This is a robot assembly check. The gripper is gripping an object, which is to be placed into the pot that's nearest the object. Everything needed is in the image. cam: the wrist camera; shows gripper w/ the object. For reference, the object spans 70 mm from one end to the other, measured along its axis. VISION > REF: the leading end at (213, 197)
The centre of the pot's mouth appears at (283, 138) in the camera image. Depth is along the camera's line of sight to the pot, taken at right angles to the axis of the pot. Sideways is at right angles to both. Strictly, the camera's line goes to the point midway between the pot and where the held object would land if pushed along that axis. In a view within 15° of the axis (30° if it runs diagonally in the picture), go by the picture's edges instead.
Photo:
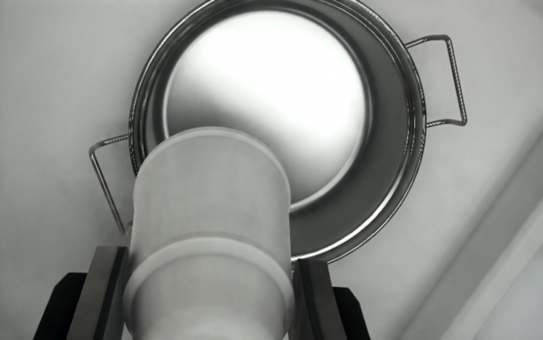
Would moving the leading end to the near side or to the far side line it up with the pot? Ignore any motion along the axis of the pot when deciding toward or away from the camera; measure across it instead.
near side

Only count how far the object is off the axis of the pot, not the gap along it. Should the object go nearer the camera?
Yes

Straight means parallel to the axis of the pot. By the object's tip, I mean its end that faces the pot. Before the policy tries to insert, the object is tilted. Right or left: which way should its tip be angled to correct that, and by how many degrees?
Left, 8 degrees

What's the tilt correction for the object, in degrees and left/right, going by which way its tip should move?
8° left

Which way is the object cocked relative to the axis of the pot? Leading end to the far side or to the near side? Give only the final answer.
near side

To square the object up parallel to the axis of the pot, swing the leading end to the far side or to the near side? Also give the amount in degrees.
far side, 8 degrees

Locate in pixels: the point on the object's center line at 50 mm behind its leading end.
(209, 309)

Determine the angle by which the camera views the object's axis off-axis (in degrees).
30 degrees

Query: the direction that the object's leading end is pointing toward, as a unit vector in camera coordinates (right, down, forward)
[-0.07, -0.46, 0.89]

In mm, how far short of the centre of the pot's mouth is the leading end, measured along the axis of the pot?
20.8 mm

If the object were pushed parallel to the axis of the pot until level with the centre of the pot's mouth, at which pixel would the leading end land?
(209, 176)
